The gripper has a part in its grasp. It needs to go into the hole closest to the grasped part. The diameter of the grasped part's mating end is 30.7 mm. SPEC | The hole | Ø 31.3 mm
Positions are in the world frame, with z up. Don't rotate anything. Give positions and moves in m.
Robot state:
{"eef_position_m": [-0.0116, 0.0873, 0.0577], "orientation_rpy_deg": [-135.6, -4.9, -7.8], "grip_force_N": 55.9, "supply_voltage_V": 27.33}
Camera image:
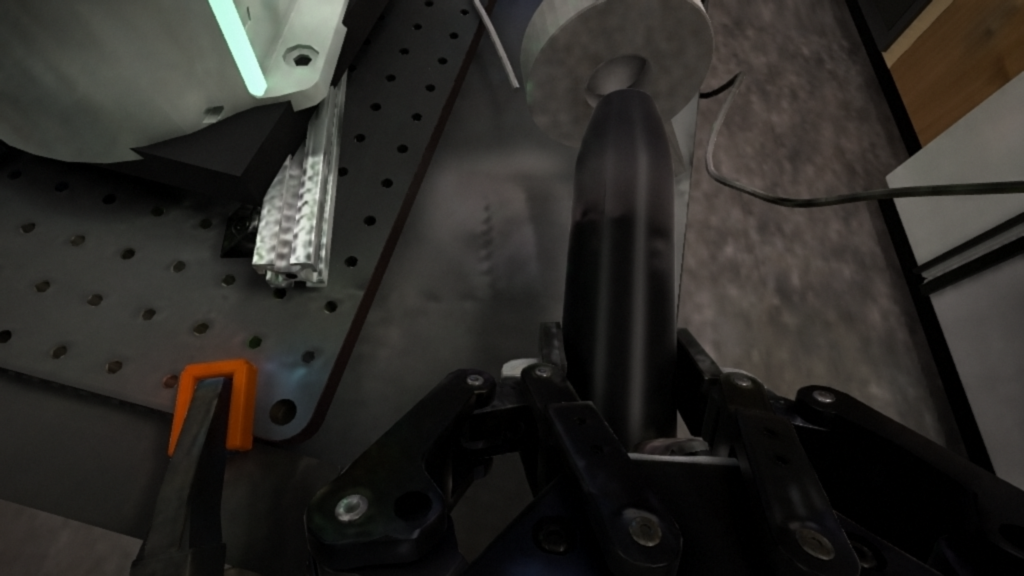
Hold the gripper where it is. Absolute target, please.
[-0.0116, 0.0873, 0.0577]
